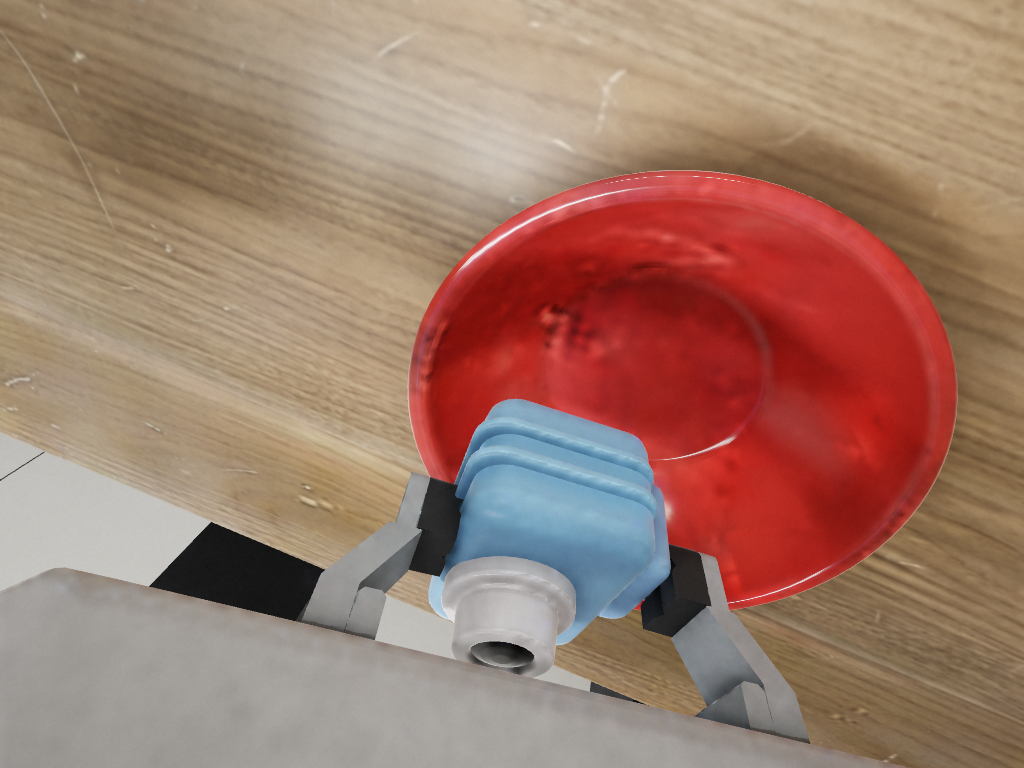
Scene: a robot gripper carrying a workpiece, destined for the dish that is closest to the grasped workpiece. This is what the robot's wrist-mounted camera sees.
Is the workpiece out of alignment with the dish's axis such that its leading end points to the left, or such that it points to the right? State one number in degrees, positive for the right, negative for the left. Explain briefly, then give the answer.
Leading end at (540, 475)
50 mm back along its center line: (524, 648)
If it were straight, that would be at (501, 620)
The difference has a component of 23.2 px to the right
At about 4.45 px/mm, that's 23.2 / 4.45 = 5.2 mm
Its back end leans asin(5.2 / 50) = 6° that way, so its leading end points to the left
Answer: -6
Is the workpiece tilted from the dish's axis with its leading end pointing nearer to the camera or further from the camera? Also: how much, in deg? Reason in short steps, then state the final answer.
If it were straight, the workpiece would be seen about 41° from end-on
It's seen about 52° from end-on
Its back end leans 52 - 41 = 11° further from the camera, so its leading end points nearer to the camera
Answer: 11 degrees nearer
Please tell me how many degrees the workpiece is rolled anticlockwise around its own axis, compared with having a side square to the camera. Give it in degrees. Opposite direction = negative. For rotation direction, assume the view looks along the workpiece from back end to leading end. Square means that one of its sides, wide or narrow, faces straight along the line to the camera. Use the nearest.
-17
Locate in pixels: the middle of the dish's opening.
(650, 442)
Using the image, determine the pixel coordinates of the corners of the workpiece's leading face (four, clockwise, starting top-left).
(501, 388), (650, 434), (568, 542), (450, 509)
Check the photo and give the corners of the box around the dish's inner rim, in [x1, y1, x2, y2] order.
[422, 195, 932, 605]
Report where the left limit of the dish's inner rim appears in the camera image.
(422, 410)
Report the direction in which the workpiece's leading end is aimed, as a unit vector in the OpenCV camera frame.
[0.11, -0.67, 0.74]
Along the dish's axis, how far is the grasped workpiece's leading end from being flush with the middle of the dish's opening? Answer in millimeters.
23.8 mm
